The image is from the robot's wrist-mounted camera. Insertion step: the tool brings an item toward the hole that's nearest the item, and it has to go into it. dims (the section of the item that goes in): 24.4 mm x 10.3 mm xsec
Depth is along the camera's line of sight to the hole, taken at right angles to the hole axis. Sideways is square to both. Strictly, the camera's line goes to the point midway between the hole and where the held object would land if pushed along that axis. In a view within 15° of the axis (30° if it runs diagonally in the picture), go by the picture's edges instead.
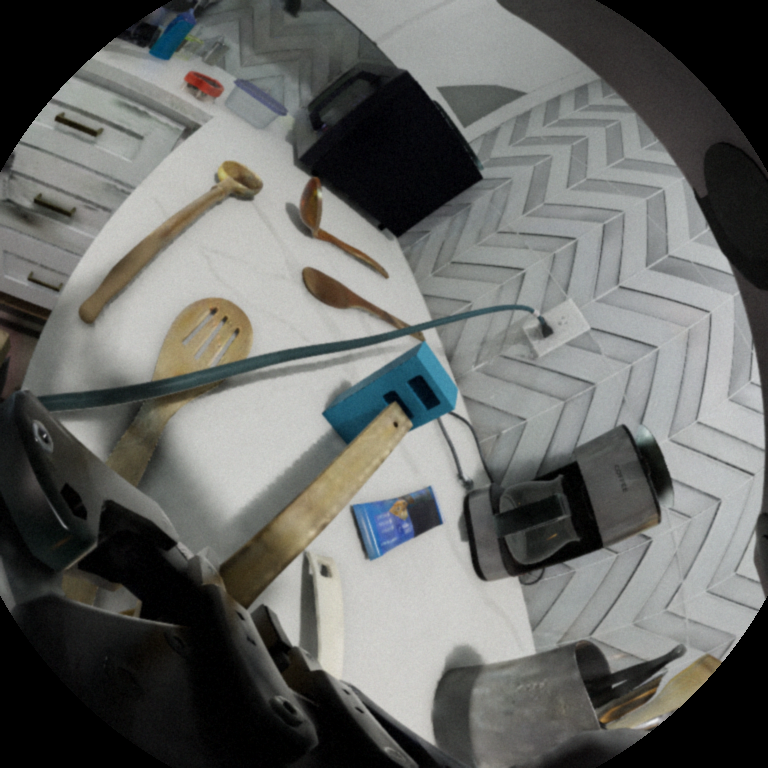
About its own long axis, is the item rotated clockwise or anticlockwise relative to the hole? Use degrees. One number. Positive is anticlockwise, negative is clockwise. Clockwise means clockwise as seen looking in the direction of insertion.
5
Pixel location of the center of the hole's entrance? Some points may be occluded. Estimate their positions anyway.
(397, 407)
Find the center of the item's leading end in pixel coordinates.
(400, 414)
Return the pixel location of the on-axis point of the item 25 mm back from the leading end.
(386, 430)
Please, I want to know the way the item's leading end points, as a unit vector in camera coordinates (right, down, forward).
[0.46, -0.36, 0.81]
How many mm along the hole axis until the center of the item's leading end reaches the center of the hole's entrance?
6.3 mm
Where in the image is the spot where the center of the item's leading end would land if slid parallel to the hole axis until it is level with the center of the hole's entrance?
(402, 410)
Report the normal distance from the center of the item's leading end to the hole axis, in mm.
5.3
